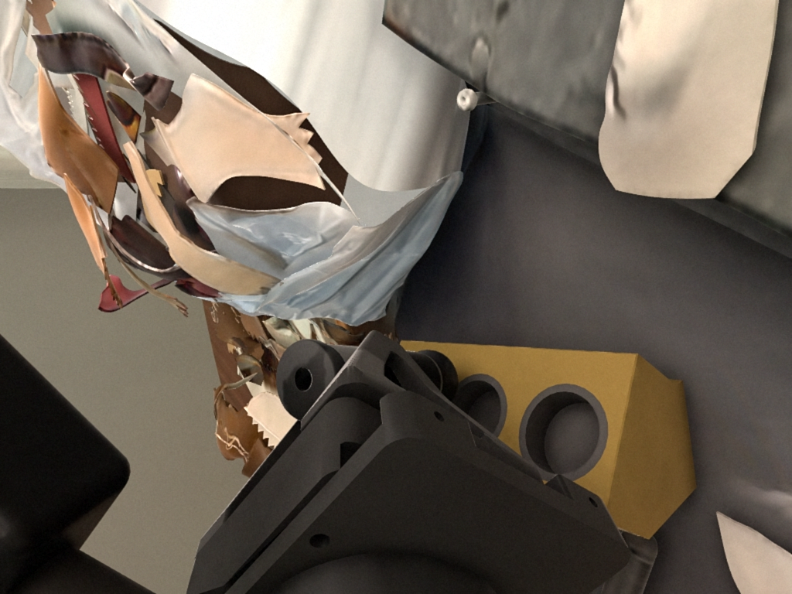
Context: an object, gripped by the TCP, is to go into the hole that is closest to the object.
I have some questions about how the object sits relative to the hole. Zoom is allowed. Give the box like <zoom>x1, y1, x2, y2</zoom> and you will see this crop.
<zoom>260, 230, 550, 520</zoom>
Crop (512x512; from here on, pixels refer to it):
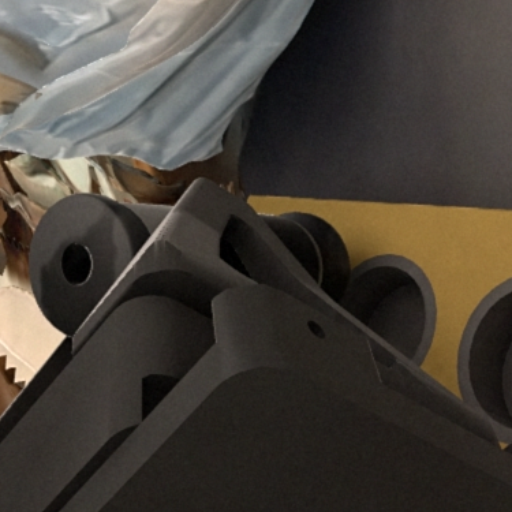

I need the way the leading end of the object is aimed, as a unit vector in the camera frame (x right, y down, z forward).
[0.58, 0.14, 0.80]

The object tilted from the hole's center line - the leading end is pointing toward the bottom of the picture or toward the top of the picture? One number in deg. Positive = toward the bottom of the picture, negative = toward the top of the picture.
-14

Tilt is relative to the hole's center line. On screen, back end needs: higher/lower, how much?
Higher, 14°

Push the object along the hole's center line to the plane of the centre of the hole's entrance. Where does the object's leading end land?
[344, 289]

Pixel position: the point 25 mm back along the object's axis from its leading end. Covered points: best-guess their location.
[249, 268]

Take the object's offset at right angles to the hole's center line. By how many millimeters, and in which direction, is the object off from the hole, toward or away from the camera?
15.3 mm away from the camera

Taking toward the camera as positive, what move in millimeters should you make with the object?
15.3 mm

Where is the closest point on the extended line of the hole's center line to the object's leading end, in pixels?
[333, 304]

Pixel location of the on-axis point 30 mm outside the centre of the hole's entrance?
[295, 285]

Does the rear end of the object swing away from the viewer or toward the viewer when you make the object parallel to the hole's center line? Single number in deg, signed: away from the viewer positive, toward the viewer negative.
19

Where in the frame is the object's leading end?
[304, 269]

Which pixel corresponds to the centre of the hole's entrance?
[374, 324]
